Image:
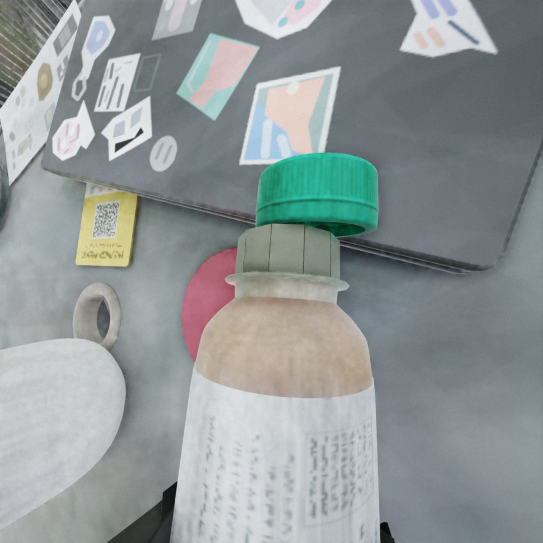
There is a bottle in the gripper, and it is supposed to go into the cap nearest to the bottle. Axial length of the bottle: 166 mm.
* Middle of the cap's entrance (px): (312, 231)
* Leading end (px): (288, 244)
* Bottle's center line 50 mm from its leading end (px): (280, 398)
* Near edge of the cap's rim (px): (316, 221)
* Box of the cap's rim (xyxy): [264, 221, 365, 237]
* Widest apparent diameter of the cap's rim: 101 px
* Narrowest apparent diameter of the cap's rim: 16 px
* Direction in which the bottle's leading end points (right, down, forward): [0.06, -0.98, 0.20]
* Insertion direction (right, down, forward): [0.04, -1.00, -0.05]
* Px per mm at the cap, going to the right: 2.9
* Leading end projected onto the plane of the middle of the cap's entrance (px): (288, 230)
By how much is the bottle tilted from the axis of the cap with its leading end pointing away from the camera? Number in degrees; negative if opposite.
14
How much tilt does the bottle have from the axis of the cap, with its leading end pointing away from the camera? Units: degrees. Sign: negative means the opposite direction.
14
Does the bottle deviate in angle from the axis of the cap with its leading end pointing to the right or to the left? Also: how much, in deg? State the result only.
0 degrees
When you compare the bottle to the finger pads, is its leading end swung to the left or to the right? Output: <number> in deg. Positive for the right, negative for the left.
-1
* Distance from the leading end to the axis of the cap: 0.0086 m
